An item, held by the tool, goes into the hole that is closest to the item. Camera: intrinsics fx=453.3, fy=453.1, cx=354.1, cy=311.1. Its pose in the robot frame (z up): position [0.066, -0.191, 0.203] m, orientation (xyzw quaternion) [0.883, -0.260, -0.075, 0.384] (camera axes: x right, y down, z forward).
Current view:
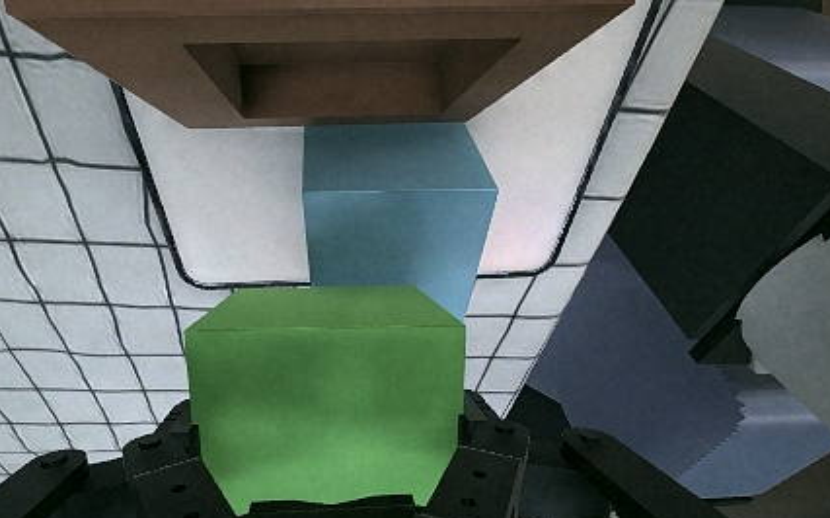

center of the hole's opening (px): [347, 88]
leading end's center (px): [327, 300]
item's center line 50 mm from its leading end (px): [331, 442]
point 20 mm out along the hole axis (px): [350, 158]
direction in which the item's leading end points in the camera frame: [-0.02, -0.98, -0.20]
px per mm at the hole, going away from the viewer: 0.9
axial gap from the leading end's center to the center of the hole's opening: 64 mm
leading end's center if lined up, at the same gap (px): [355, 299]
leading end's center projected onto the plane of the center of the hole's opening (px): [317, 88]
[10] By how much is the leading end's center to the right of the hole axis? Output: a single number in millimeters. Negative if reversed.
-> -9
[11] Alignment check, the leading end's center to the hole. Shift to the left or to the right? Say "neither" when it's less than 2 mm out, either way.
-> right
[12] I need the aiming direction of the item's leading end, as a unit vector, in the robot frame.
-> [0.44, 0.69, -0.57]
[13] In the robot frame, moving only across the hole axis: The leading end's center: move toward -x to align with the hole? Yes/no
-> no
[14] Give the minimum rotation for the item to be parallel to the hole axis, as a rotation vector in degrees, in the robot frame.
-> [0, 0, 1]
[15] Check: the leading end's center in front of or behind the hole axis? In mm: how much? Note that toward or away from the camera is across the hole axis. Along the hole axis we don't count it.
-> in front, 1 mm
